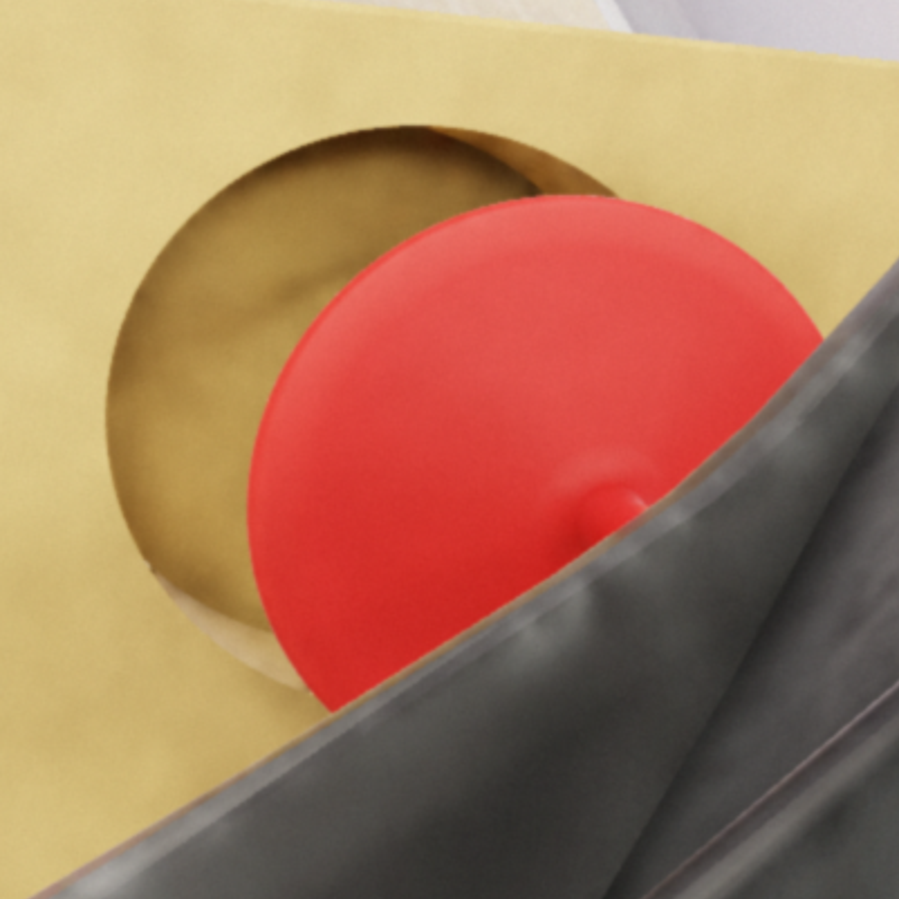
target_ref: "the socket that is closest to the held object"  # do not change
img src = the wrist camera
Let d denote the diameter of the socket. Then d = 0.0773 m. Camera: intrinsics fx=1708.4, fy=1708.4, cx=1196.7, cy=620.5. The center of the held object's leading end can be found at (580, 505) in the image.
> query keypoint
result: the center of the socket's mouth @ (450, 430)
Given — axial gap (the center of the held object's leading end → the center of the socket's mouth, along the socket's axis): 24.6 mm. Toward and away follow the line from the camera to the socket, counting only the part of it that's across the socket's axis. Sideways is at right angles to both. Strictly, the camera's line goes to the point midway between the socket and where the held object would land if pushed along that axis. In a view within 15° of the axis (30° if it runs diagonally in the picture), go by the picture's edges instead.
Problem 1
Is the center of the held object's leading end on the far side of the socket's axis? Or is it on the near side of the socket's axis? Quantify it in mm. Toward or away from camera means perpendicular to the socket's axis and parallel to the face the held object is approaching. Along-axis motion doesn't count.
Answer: far side, 9.8 mm

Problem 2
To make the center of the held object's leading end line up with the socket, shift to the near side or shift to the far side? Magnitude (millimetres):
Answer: near side, 9.8 mm

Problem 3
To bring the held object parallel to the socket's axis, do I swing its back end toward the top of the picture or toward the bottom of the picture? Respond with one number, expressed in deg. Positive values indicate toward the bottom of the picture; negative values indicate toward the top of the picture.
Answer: 0
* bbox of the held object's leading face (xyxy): [243, 196, 848, 789]
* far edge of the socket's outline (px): (688, 561)
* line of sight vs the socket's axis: 19 deg
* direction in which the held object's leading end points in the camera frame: [-0.64, -0.26, 0.72]
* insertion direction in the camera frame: [-0.63, -0.25, 0.74]
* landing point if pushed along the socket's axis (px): (514, 468)
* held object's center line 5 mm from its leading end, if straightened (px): (595, 513)
